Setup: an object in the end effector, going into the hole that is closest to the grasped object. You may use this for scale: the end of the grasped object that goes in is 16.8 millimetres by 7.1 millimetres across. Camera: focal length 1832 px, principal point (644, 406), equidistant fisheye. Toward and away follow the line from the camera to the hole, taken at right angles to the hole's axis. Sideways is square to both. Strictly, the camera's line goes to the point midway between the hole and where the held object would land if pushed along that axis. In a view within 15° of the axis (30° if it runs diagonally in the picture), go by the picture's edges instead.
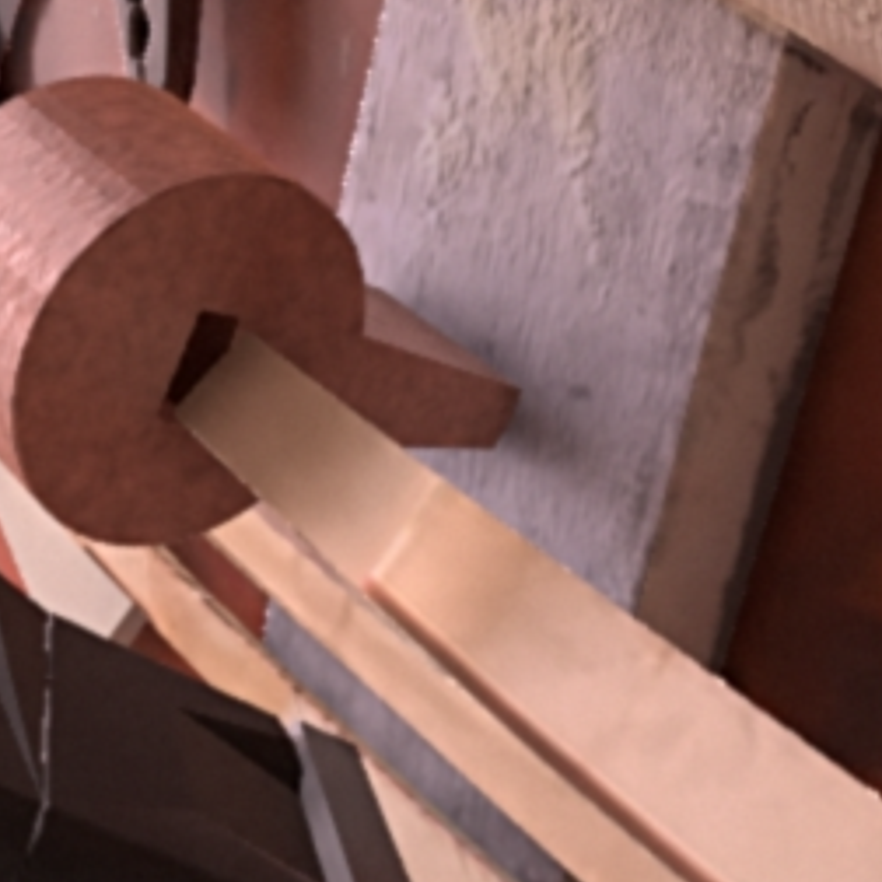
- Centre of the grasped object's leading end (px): (220, 382)
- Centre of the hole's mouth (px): (199, 369)
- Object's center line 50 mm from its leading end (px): (386, 522)
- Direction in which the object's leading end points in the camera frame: [-0.60, -0.36, 0.72]
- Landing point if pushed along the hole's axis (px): (218, 380)
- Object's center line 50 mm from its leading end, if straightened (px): (424, 557)

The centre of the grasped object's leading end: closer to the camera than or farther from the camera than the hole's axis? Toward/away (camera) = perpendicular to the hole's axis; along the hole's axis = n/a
Farther

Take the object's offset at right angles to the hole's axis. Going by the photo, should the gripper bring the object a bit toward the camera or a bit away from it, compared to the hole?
A bit toward the camera, 4 mm.

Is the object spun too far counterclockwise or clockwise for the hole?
Clockwise

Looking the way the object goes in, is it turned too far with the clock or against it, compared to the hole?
With it

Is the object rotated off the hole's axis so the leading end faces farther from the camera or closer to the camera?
Farther

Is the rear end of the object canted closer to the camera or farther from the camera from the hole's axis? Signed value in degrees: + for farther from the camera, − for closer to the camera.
-11

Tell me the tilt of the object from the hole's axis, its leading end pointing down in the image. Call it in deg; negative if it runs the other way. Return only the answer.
0
